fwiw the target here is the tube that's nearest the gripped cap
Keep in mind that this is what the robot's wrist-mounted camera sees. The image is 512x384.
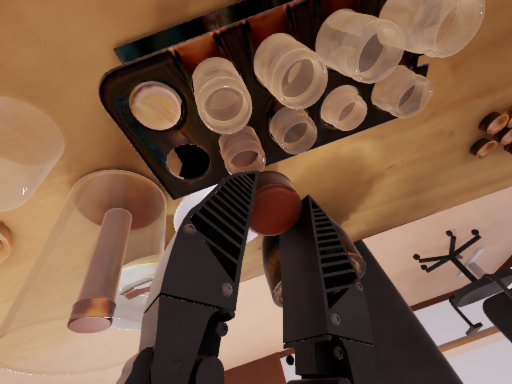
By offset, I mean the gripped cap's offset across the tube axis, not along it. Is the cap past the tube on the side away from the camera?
No

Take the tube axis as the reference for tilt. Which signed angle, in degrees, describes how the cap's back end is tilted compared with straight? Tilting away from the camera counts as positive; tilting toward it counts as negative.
-15°

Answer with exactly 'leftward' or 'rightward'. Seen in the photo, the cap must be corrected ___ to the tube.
leftward

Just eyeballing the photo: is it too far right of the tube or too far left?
It's too far right.
